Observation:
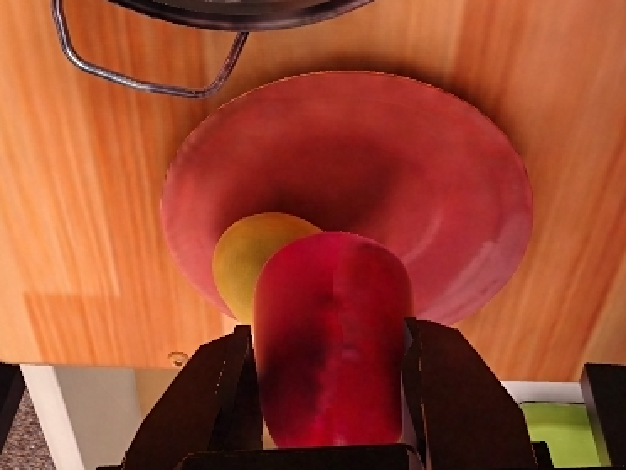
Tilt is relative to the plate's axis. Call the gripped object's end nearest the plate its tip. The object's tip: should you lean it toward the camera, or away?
toward
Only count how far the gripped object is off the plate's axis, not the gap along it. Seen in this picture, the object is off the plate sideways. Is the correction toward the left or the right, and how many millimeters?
Toward the right, 2.2 mm
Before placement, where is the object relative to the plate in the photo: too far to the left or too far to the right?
It's too far to the left.
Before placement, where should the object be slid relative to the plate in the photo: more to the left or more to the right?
It should be slid more to the right.
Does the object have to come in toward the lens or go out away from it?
out
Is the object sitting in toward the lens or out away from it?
in
